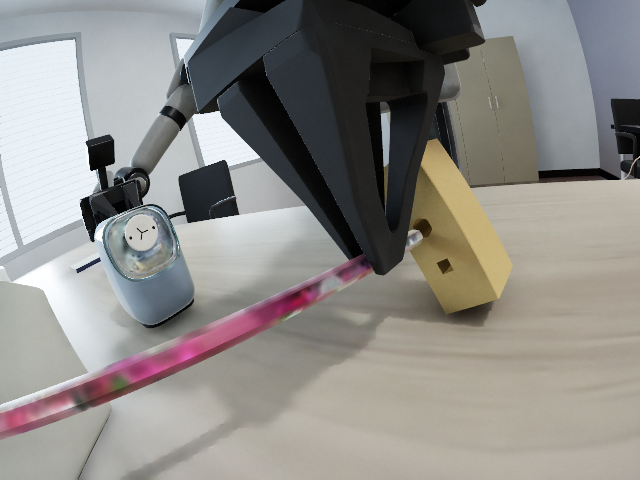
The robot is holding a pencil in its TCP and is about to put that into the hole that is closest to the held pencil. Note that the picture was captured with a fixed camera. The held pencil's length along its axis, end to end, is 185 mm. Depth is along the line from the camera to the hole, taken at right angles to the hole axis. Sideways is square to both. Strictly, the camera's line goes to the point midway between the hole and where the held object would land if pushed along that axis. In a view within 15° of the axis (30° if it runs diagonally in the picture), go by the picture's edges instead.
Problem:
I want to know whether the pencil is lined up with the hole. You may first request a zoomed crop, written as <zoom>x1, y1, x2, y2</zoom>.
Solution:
<zoom>360, 190, 460, 290</zoom>
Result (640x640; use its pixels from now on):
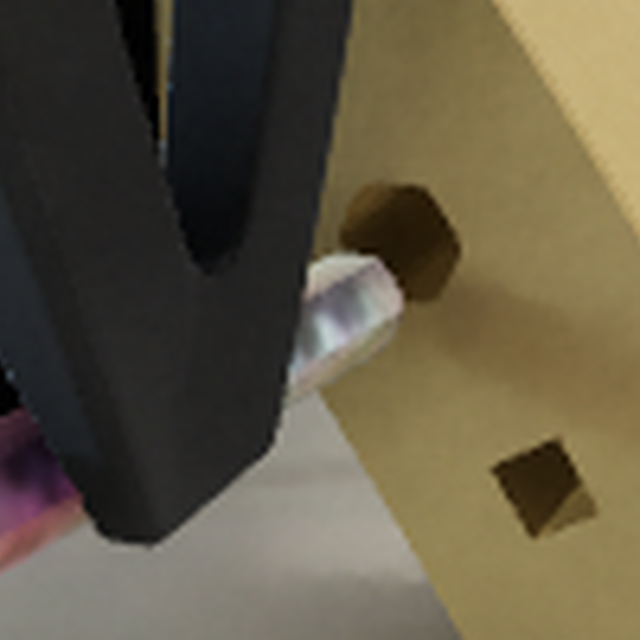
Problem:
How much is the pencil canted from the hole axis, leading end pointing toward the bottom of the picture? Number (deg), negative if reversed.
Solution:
5.7
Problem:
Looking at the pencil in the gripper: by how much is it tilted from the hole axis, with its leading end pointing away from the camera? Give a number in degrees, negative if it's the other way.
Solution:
3.8
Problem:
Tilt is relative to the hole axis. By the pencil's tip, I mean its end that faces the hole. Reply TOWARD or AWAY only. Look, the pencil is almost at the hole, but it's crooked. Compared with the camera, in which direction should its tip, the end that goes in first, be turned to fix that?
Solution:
TOWARD
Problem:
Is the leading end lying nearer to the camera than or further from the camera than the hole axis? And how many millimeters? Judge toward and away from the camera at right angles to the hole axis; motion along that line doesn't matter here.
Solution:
4 mm further
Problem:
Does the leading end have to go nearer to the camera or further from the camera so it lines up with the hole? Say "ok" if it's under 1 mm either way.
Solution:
nearer
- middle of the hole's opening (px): (398, 243)
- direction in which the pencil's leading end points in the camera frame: [0.73, -0.27, 0.63]
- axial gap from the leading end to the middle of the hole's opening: 3 mm
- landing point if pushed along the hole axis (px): (381, 285)
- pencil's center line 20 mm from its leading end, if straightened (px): (216, 419)
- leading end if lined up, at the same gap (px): (380, 258)
